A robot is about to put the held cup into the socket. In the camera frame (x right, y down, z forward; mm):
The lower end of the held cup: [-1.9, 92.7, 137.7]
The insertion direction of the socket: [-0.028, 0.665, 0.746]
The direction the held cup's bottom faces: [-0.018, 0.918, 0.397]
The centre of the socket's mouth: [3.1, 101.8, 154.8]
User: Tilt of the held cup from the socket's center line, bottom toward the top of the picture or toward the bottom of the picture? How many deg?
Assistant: Down, 25°
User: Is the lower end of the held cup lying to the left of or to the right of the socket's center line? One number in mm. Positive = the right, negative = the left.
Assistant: -5.5
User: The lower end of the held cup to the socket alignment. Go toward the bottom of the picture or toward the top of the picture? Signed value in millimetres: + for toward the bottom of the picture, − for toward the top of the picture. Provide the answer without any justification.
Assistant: -4.6
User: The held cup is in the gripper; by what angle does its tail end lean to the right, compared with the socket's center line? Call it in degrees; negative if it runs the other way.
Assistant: 0
